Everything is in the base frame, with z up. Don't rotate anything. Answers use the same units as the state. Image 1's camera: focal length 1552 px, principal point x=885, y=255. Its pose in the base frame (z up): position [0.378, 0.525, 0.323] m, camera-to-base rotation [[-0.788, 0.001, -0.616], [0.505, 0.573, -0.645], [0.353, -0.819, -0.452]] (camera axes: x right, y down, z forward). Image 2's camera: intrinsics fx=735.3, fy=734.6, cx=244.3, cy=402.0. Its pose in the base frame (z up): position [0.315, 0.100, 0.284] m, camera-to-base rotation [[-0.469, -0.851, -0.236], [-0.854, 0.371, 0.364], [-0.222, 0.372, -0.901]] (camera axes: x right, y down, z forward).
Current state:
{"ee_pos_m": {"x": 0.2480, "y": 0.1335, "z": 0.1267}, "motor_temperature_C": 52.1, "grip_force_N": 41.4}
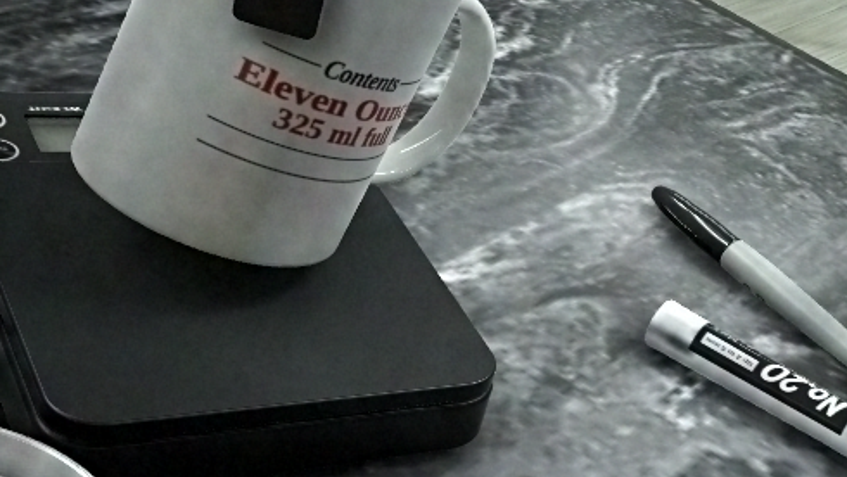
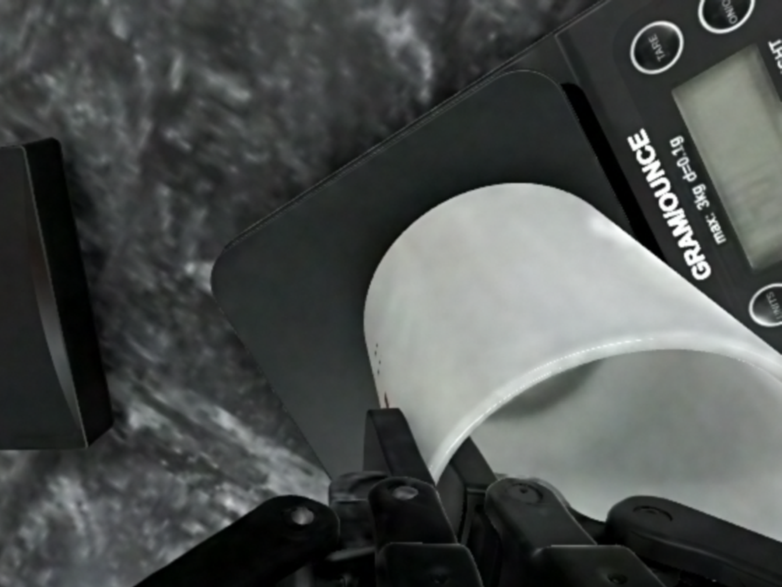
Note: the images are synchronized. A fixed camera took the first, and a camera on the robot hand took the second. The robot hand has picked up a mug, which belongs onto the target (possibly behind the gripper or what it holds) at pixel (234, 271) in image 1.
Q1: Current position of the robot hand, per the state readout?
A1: {"x": 0.2480, "y": 0.1335, "z": 0.1267}
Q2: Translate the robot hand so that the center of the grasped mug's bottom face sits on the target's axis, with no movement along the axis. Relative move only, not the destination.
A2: {"x": -0.0060, "y": 0.0173, "z": 0.0000}
